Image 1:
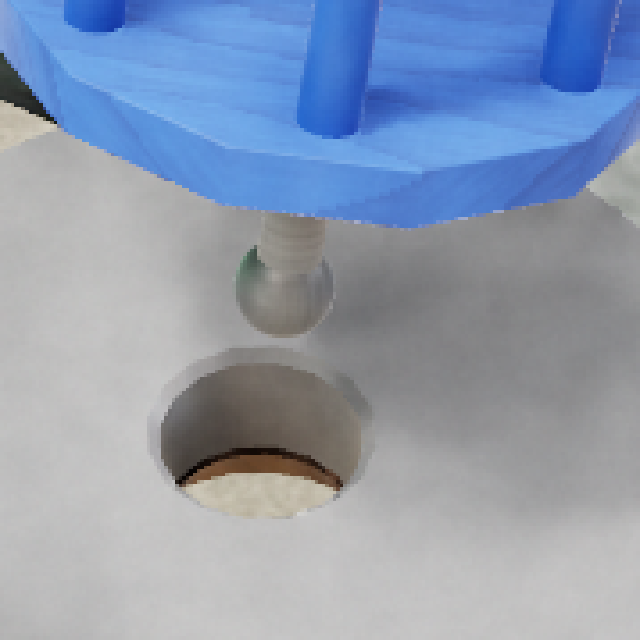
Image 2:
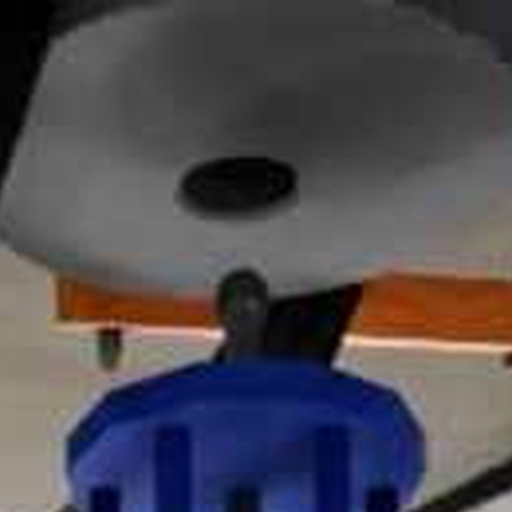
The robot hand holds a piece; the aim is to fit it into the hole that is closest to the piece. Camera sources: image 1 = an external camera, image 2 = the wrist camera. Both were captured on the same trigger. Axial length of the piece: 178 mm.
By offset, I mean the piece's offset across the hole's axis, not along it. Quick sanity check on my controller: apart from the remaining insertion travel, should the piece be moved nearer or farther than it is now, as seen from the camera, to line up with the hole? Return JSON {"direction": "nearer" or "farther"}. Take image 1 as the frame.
{"direction": "nearer"}
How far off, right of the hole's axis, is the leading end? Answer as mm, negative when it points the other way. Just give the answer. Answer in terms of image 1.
1
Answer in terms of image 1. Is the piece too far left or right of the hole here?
right
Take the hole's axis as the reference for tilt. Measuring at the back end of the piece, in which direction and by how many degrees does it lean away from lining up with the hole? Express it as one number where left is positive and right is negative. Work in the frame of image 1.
-7°
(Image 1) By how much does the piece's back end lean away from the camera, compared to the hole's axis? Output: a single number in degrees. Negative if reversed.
12
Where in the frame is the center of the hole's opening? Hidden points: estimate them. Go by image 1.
(261, 432)
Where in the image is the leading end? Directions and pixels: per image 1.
(277, 328)
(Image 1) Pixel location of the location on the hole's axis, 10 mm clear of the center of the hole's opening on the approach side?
(262, 351)
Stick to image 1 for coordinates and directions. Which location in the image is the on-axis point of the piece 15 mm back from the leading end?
(303, 171)
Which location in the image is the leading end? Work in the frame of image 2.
(242, 274)
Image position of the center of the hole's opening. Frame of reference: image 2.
(239, 191)
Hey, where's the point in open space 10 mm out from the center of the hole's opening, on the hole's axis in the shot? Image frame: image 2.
(239, 268)
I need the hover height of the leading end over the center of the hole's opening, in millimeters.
11
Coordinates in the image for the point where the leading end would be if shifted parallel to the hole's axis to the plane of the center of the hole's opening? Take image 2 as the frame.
(242, 185)
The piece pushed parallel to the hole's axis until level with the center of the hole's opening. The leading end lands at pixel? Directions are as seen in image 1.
(275, 421)
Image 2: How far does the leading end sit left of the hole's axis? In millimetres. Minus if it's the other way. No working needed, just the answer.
0
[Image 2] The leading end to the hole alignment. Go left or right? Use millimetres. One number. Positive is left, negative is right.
0
